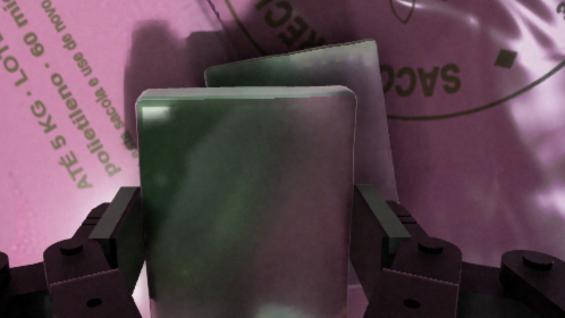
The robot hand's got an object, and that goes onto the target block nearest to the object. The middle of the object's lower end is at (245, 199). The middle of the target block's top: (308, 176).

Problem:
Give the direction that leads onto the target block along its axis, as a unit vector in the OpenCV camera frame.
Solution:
[0.05, -0.09, 0.99]
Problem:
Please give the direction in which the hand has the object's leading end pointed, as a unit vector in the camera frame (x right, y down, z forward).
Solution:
[0.05, -0.25, 0.97]
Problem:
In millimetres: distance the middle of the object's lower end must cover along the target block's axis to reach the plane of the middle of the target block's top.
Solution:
Unclear from nearly end-on: roughly 0 to 14 mm. A side view would help.
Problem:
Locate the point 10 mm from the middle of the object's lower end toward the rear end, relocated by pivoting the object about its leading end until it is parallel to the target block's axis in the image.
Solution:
(246, 208)
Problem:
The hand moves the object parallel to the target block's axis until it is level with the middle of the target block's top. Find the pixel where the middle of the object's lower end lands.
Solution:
(245, 192)
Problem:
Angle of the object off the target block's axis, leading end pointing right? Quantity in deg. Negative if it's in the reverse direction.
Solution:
0
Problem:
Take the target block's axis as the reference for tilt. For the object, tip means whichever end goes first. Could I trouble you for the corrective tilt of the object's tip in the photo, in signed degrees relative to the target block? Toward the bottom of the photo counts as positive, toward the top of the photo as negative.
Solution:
+9°
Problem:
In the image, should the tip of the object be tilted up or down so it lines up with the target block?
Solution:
down
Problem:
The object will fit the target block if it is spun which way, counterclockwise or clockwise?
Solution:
counterclockwise
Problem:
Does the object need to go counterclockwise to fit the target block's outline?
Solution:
Yes
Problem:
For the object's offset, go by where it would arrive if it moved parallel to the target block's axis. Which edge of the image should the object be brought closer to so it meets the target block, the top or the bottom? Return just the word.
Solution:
top
